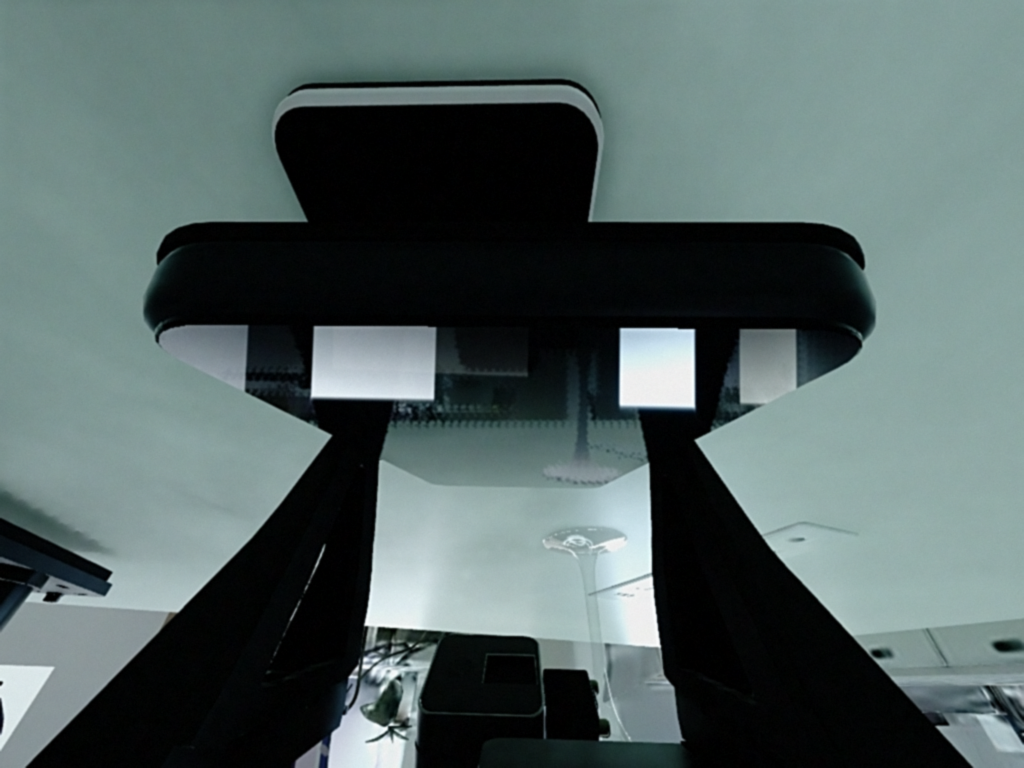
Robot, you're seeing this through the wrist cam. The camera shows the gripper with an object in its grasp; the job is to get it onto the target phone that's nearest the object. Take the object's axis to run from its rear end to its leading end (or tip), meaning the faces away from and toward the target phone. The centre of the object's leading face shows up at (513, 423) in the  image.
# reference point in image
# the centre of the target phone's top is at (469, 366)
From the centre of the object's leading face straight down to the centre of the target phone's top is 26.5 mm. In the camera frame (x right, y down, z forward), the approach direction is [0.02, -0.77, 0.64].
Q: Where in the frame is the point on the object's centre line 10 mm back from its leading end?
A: (512, 457)
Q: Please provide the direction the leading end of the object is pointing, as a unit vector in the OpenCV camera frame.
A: [0.02, -0.93, 0.36]
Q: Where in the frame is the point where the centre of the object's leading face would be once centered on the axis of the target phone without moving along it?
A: (461, 431)
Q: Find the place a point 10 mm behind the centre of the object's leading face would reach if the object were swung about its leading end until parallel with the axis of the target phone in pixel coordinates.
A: (512, 453)
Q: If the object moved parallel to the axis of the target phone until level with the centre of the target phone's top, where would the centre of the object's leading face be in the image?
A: (514, 358)
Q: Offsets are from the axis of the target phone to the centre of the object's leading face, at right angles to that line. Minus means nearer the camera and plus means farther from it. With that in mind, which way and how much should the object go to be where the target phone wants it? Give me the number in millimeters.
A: +6 mm
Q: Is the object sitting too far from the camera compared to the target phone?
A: No
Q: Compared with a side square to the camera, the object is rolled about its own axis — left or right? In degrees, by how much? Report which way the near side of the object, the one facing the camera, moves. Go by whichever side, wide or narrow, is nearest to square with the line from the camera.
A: 1° left
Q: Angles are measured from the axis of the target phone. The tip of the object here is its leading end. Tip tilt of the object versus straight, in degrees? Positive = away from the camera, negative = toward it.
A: -19°
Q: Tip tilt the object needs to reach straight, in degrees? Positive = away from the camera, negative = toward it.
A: +19°
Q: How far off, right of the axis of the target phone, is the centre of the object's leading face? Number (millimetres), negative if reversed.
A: 15
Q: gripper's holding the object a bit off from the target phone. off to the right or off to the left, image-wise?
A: to the right
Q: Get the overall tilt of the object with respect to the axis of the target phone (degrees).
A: 19
